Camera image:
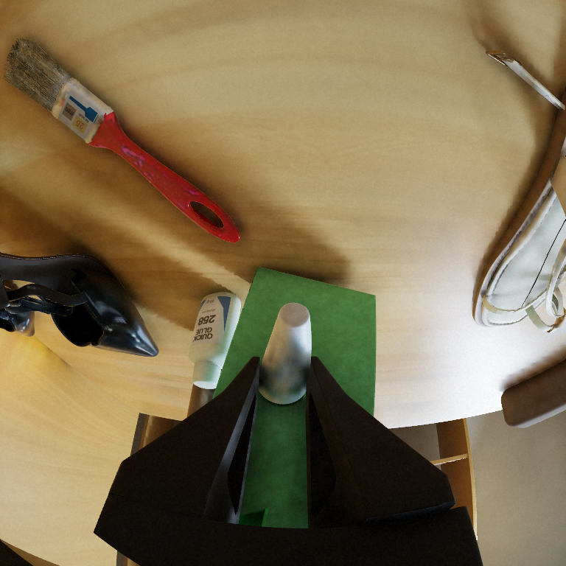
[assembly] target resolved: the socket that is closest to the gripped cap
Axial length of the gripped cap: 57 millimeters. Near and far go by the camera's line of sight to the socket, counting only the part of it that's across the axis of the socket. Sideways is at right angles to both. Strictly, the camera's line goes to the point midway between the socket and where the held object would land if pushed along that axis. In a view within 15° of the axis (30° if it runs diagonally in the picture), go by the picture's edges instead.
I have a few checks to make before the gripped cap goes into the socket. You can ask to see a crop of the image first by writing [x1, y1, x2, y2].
[180, 280, 350, 450]
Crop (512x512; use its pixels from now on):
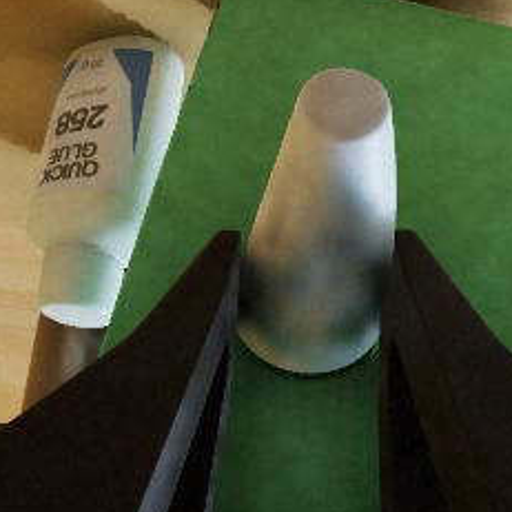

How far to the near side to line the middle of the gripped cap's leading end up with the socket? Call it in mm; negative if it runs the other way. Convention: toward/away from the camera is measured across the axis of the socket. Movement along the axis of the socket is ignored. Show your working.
Leading end at [307, 306], socket at [306, 300]
Gap along the axis ≈ 9.7 mm
Pushed straight in, it lands at [299, 326]
Its miss has a component of 26.2 px to the near side
Scale that way ≈ 5.61 px/mm
Offset = 26.2 / 5.61 = 4.7 mm
Answer: -4.7

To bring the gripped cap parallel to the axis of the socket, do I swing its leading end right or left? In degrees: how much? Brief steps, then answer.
Leading end at [307, 306]
50 mm back along its center line: [338, 136]
If it were straight, that would be at [375, 141]
The difference has a component of 35.4 px left
At about 9.84 px/mm, that's 35.4 / 9.84 = 3.6 mm
Its tail end leans asin(3.6 / 50) = 4° that way, so its leading end points right
Answer: Left, 4°
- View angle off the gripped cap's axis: 20°
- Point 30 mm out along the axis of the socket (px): [336, 225]
